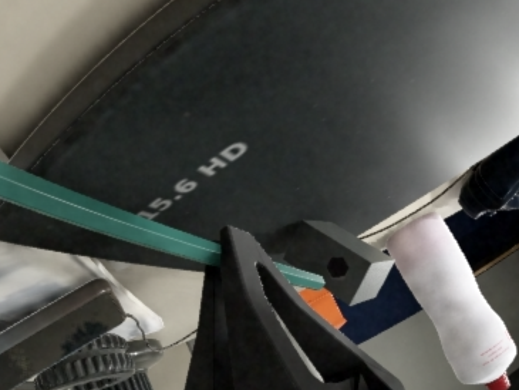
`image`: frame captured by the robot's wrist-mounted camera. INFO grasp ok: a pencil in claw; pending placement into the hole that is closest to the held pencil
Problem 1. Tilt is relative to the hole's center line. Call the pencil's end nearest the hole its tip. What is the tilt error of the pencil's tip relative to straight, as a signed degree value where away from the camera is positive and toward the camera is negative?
+5°
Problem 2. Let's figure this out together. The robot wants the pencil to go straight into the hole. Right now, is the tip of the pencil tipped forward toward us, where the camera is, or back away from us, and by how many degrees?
Back away from us, 5 degrees.
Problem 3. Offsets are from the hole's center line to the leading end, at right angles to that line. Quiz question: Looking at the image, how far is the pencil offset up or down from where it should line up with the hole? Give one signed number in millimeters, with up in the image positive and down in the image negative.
-6.3 mm
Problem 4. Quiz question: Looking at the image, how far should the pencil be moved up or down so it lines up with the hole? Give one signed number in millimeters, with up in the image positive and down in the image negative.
+6.3 mm
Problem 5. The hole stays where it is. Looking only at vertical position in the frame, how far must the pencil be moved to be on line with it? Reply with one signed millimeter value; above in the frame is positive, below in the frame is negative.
+6.3 mm
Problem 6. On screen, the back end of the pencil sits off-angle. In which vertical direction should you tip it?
Down
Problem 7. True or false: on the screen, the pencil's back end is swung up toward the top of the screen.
True
